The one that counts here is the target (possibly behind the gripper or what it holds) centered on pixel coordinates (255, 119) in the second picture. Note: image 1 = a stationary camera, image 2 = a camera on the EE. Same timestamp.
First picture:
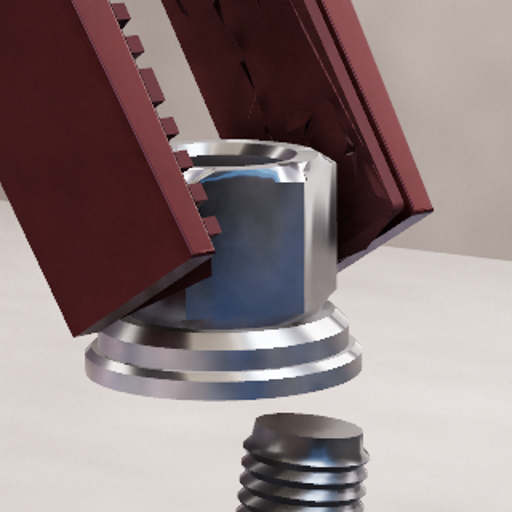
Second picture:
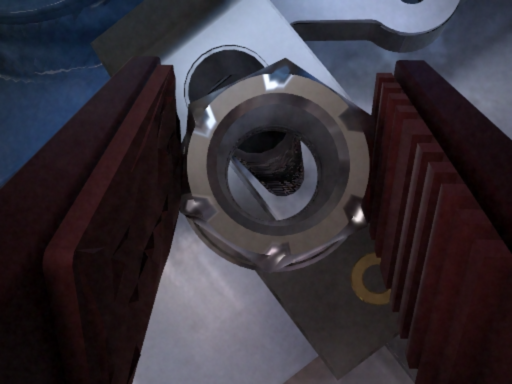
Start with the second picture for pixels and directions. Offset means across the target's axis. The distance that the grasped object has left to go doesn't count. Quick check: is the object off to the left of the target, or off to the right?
It's off to the right.

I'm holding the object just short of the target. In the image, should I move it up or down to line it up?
up

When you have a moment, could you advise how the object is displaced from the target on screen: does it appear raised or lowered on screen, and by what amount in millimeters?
Lowered, 10.9 mm

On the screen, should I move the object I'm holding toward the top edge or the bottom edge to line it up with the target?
top

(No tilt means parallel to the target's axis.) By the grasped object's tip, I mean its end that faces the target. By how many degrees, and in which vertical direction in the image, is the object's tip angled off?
4° up

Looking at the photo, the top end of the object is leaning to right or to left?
right

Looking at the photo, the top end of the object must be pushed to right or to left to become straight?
left
